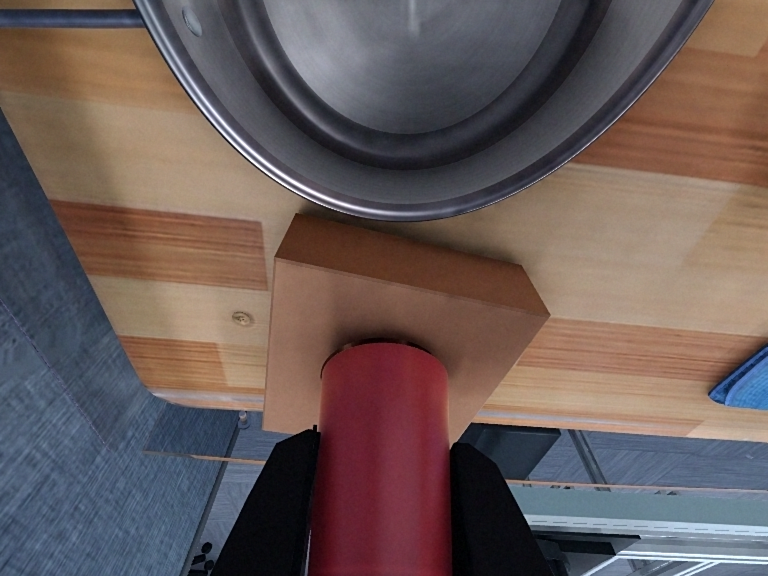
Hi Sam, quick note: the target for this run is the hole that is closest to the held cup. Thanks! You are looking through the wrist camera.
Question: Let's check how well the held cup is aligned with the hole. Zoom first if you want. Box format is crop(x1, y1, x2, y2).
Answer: crop(180, 180, 540, 540)
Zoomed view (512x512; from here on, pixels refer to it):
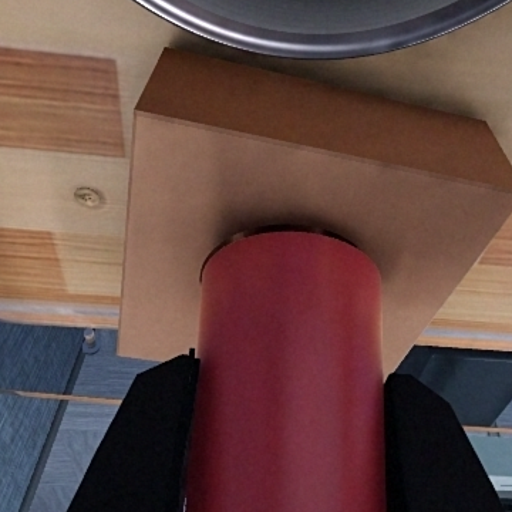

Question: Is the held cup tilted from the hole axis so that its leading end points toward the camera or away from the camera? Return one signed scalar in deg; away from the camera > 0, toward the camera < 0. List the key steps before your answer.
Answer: Leading end at (291, 285)
30 mm back along its center line: (287, 424)
If it were straight, that would be at (291, 417)
The difference has a component of 7.3 px away from the camera
At about 2.43 px/mm, that's 7.3 / 2.43 = 3.0 mm
Its rear end leans asin(3.0 / 30) = 6° that way, so its leading end points toward the camera
So: -6

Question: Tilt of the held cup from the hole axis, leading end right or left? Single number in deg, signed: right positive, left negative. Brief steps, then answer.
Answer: Leading end at (291, 285)
30 mm back along its center line: (287, 424)
If it were straight, that would be at (291, 417)
The difference has a component of 3.3 px left
At about 5.28 px/mm, that's 3.3 / 5.28 = 0.6 mm
Its rear end leans asin(0.6 / 30) = 1° that way, so its leading end points right
So: +1

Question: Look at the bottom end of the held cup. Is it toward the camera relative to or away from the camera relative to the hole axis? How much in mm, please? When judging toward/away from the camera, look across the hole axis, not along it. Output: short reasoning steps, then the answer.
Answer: Leading end at (291, 285), hole at (287, 285)
Gap along the axis ≈ 3.0 mm
Pushed straight in, it lands at (291, 275)
Its miss has a component of 9.8 px toward the camera
Scale that way ≈ 2.6 px/mm
Offset = 9.8 / 2.6 = 3.8 mm
So: 3.8 mm toward

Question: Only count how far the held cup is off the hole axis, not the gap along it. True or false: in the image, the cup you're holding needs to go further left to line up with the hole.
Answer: True

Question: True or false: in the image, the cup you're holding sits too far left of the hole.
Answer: False

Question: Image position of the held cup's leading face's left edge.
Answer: (202, 283)

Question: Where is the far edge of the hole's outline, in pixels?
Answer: (287, 334)

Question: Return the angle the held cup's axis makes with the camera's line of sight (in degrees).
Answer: 58

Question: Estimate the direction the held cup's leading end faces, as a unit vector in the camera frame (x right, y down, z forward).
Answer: [0.02, -0.68, 0.73]

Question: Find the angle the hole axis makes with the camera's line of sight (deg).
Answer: 53

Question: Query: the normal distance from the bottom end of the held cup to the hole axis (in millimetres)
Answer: 3.9
